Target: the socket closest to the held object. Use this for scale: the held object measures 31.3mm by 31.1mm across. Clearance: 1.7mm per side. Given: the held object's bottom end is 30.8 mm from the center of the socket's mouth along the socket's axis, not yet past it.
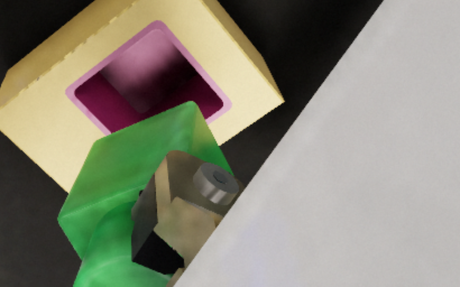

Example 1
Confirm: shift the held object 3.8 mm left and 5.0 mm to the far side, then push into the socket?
Not yet. That move goes the wrong way. Swing the held object's back end 9 degrees right and 6 degrees to the far side, pivoting on its leading end. Turn it 11 degrees counterclockwise, as seen from its back end. Shift the held object 3.8 mm left and 5.0 mm to the near side. Then push it straight in.

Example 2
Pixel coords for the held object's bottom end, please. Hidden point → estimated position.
[168, 167]

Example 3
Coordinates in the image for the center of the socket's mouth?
[149, 98]

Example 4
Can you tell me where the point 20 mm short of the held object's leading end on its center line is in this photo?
[159, 209]

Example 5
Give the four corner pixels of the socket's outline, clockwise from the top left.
[70, 92], [157, 25], [226, 105], [142, 164]

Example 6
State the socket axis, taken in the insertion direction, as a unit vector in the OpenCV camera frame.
[-0.03, -0.41, 0.91]

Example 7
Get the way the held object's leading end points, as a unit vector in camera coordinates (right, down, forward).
[0.13, -0.32, 0.94]

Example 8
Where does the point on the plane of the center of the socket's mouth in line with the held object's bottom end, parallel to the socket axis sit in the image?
[162, 111]
